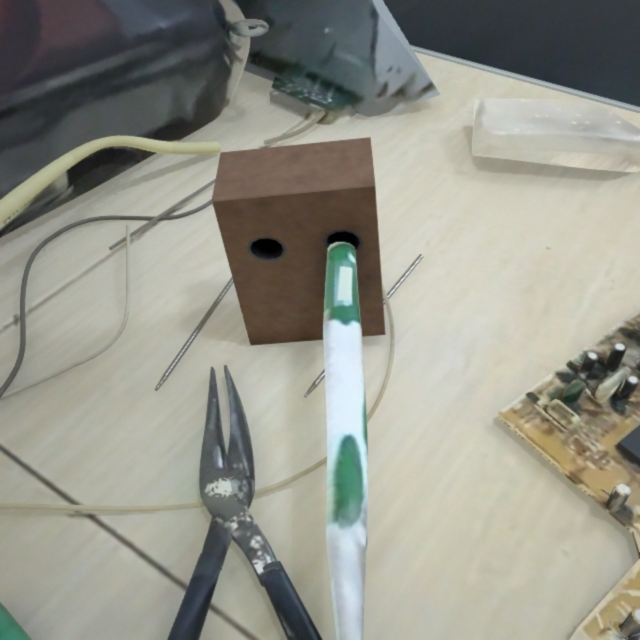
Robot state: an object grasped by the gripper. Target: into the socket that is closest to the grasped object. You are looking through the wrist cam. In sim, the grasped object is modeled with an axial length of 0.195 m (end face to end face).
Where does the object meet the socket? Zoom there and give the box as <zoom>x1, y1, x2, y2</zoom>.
<zoom>260, 200, 410, 350</zoom>
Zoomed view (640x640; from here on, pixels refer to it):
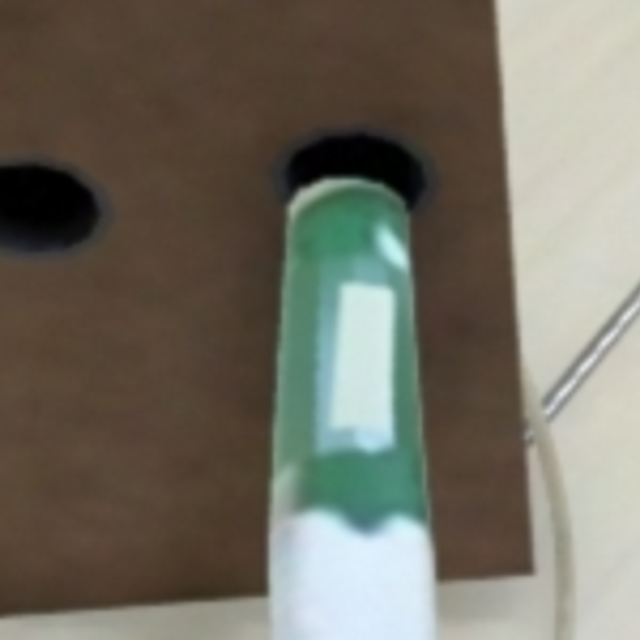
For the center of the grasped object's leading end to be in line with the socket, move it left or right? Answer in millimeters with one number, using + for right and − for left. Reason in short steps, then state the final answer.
Leading end at x=348, y=212, socket at x=354, y=179
Gap along the axis ≈ 2.1 mm
Pushed straight in, it lands at x=347, y=197
Its miss has a component of 7.8 px left
Scale that way ≈ 10.79 px/mm
Offset = 7.8 / 10.79 = 0.7 mm
Final answer: 0.7
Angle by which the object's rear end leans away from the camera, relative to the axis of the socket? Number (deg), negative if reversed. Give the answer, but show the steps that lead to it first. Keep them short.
If it were straight, the object would be seen about 39° from end-on
It's seen about 46° from end-on
Its rear end leans 46 - 39 = 7° away from the camera, so its leading end points towards the camera
Final answer: 7
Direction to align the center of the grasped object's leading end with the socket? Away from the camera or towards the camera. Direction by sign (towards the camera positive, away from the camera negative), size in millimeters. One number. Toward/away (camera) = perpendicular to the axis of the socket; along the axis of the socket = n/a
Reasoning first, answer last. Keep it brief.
Leading end at x=348, y=212, socket at x=354, y=179
Gap along the axis ≈ 2.1 mm
Pushed straight in, it lands at x=347, y=197
Its miss has a component of 17.5 px away from the camera
Scale that way ≈ 8.51 px/mm
Offset = 17.5 / 8.51 = 2.1 mm
Final answer: 2.1
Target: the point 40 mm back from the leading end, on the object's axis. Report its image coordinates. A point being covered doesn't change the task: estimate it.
x=355, y=555
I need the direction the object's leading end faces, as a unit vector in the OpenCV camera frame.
[0.00, -0.78, 0.62]
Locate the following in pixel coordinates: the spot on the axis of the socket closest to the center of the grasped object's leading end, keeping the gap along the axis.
x=355, y=194
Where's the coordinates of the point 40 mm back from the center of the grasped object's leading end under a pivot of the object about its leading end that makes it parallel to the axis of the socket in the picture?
x=359, y=515
